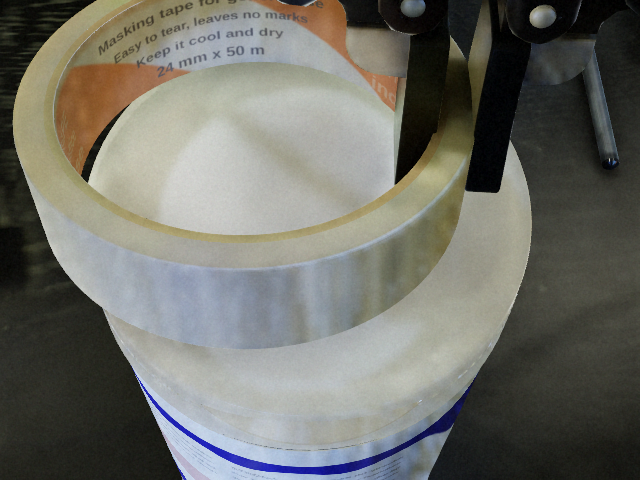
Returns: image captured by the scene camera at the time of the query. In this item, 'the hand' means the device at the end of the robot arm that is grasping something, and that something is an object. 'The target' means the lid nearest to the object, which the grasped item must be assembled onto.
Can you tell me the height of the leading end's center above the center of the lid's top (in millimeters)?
9.8 mm

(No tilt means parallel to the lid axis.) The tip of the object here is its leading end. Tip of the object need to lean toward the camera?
No

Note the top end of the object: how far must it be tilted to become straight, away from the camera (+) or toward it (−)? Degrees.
-11°

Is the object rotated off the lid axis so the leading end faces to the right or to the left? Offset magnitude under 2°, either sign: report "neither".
neither

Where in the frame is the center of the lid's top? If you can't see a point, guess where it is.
(310, 185)

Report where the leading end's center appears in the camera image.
(254, 174)

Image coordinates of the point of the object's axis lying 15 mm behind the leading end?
(250, 124)

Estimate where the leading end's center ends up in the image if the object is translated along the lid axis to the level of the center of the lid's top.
(256, 197)

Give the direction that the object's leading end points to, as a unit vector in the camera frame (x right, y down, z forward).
[-0.01, 0.64, 0.77]

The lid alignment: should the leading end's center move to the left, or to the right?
right

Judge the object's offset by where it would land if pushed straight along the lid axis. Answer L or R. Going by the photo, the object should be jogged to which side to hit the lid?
R

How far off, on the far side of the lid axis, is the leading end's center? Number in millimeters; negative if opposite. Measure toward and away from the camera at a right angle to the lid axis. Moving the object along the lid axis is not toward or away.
-2.8

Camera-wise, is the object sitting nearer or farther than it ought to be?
nearer

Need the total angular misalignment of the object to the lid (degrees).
11°
